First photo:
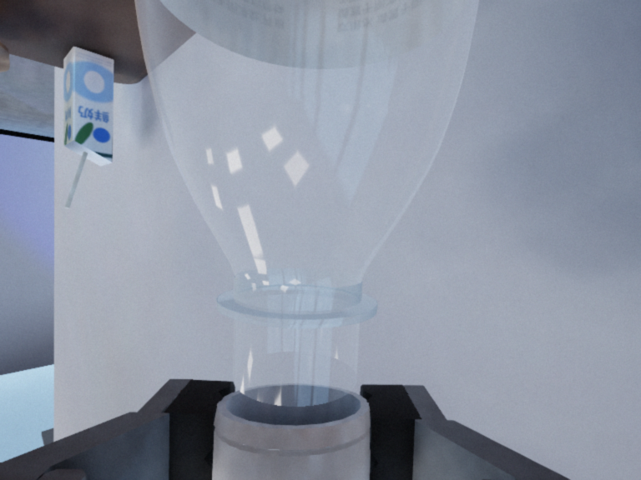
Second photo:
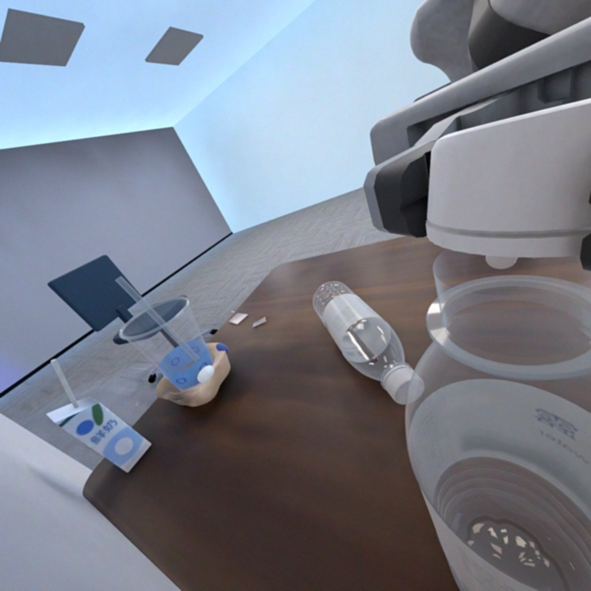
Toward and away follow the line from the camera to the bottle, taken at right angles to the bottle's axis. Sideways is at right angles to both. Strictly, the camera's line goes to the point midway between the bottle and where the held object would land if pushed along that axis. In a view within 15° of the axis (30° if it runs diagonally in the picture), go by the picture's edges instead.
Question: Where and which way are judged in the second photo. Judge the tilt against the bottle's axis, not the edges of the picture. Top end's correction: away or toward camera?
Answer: toward
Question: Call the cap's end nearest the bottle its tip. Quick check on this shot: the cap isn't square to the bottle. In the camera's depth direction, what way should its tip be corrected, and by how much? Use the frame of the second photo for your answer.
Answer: Away from the camera, 9.7°
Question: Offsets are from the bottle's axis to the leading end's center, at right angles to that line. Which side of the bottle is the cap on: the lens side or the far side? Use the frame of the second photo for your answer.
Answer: the far side
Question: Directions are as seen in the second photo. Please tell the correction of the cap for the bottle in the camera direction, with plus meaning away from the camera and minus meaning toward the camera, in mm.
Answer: -2.1 mm
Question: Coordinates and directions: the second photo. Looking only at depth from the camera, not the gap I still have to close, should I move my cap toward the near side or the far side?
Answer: Toward the near side.
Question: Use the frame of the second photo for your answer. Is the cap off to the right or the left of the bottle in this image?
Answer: The right
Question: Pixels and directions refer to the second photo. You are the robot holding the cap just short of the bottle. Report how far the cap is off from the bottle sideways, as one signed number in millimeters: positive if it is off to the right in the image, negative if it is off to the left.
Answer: +1.6 mm
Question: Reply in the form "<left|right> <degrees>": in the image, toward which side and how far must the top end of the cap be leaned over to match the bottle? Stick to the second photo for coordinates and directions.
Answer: left 8.2
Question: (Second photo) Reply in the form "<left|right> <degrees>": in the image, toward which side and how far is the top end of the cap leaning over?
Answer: right 8.2
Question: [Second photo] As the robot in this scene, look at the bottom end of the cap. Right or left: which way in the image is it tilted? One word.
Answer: left
